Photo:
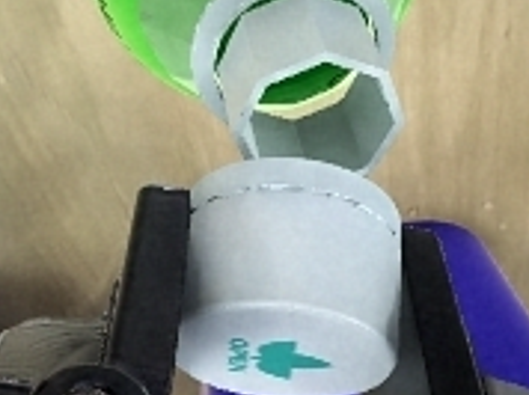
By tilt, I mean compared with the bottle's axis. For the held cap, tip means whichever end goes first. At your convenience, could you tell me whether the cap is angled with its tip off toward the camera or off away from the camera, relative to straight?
Toward

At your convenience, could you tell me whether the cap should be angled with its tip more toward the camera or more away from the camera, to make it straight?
Away

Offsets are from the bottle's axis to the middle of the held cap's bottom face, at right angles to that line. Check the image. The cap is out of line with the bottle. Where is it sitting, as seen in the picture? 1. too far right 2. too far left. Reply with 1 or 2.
2

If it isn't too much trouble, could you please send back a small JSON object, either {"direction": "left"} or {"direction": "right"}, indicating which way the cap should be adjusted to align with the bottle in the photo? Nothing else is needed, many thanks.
{"direction": "right"}

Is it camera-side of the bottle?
No.

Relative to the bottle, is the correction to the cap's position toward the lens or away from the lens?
Toward the lens

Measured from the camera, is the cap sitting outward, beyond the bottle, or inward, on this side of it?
Outward

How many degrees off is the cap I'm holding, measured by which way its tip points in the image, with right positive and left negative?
17°
